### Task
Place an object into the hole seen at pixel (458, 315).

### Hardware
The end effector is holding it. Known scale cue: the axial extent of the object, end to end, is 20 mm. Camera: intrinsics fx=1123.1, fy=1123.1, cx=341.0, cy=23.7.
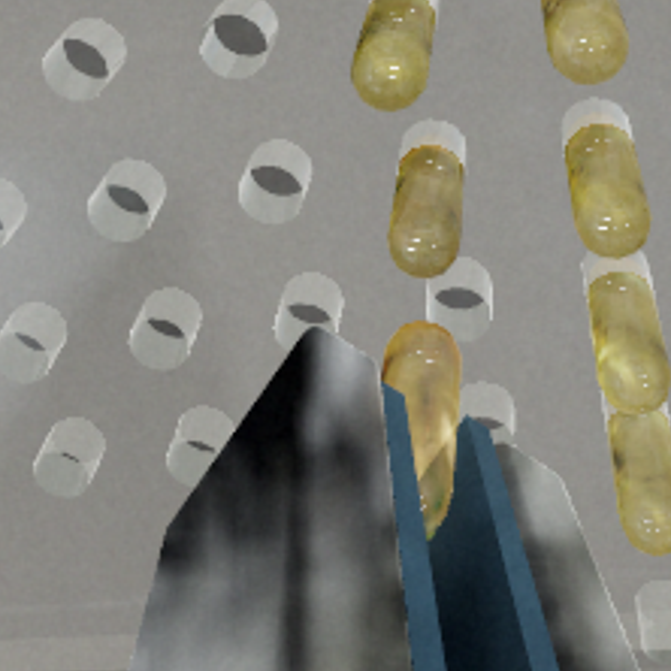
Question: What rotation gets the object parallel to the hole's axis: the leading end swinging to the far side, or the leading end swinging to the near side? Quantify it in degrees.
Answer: far side, 4 degrees
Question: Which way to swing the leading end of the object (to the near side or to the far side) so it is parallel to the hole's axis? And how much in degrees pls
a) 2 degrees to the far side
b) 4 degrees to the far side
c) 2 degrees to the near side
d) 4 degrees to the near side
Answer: b
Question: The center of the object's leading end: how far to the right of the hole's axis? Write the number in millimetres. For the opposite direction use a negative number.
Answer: -2.8
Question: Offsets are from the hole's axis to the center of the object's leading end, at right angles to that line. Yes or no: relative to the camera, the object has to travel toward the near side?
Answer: No
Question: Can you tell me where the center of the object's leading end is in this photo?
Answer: [424, 334]
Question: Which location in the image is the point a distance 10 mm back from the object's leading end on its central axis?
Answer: [415, 426]
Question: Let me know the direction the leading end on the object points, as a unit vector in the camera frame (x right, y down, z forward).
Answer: [0.13, -0.41, 0.90]
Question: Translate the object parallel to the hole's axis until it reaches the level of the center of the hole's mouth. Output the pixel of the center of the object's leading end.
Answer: [435, 223]
